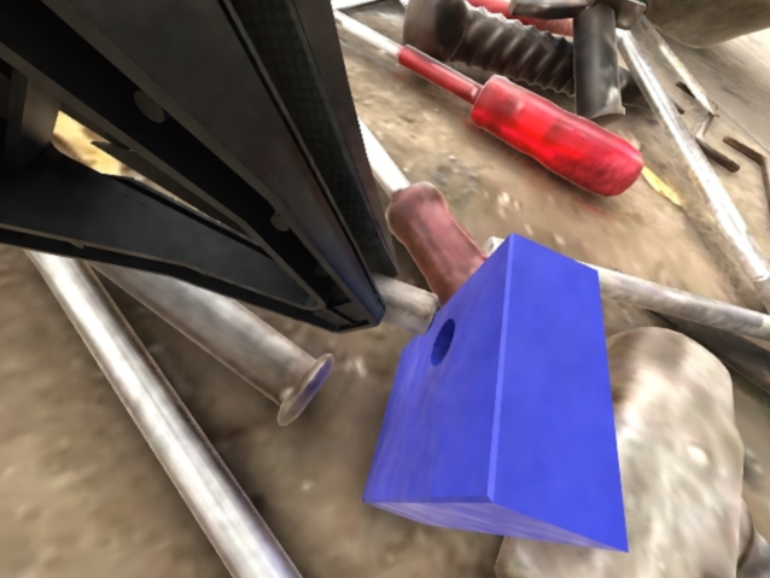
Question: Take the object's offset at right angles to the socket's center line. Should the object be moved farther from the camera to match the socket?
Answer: Yes

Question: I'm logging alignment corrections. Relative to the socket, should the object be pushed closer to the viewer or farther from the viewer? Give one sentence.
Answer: It should be pushed farther from the viewer.

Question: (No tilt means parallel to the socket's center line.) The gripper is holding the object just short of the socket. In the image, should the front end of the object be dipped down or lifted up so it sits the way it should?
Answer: down

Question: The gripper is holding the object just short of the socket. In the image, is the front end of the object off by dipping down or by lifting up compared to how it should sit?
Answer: up

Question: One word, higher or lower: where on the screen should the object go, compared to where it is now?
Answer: lower

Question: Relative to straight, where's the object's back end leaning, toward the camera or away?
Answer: It's leaning away from the camera.

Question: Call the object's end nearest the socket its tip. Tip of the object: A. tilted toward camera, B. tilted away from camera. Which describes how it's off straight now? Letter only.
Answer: A

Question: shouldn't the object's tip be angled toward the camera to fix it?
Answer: no
